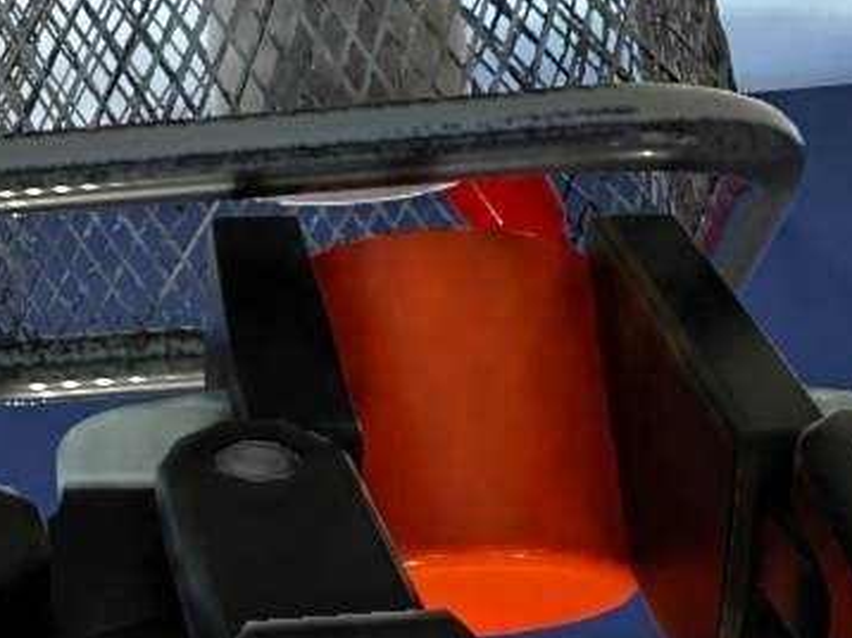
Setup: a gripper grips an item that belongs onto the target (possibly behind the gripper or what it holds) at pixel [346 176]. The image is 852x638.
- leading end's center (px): [427, 290]
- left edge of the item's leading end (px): [262, 302]
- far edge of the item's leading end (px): [430, 344]
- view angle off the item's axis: 70 deg
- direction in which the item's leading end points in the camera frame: [-0.02, -0.87, 0.49]
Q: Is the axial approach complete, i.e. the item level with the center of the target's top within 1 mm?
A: no
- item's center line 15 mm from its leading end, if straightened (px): [444, 477]
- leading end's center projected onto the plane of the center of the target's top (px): [413, 134]
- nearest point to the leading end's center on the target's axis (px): [357, 321]
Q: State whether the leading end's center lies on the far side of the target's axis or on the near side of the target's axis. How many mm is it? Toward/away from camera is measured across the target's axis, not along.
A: 13.4 mm to the near side
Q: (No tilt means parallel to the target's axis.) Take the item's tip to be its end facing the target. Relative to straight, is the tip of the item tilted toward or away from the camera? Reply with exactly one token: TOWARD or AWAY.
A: AWAY
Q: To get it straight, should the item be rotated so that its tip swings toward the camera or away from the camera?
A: Toward the camera
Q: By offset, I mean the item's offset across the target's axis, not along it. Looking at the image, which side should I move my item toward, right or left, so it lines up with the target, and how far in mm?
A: Left, 6.1 mm
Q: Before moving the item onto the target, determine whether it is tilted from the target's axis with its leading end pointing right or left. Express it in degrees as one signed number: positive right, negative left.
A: -1
